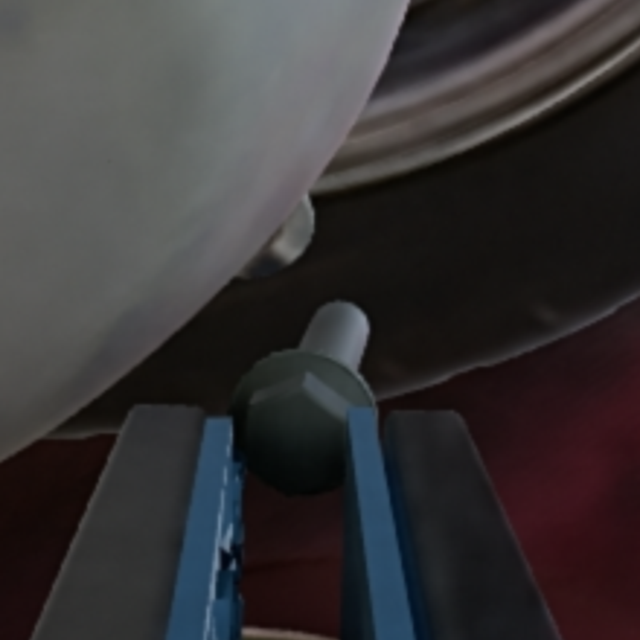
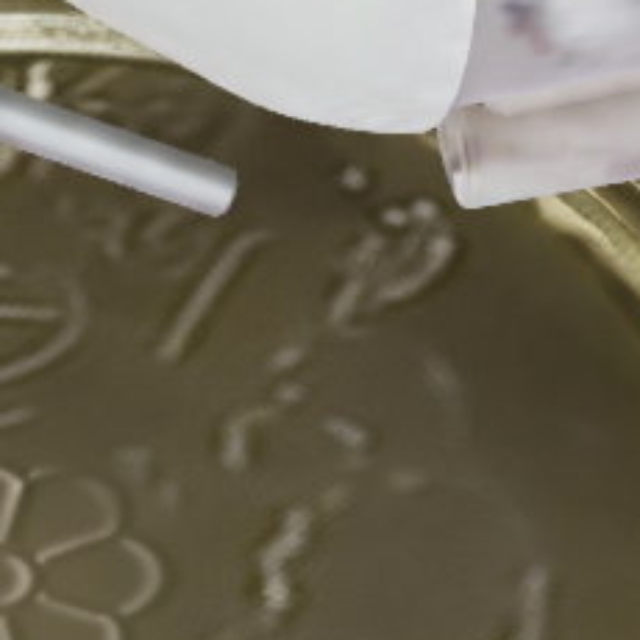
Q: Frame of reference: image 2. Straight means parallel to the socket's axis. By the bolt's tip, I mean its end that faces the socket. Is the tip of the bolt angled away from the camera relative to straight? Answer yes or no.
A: yes

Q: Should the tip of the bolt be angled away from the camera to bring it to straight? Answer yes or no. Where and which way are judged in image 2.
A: no

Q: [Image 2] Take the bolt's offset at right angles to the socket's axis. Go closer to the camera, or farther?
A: Farther.

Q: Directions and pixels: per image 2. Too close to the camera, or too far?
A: Too close.

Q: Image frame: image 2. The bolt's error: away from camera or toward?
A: Toward the camera.

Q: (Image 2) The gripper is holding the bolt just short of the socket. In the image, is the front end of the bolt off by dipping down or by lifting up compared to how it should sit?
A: down

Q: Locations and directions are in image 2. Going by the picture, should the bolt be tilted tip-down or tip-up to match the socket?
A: tip-up

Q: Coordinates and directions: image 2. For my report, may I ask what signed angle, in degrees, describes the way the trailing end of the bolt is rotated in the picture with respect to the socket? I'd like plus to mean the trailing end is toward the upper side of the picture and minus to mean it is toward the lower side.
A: +27°
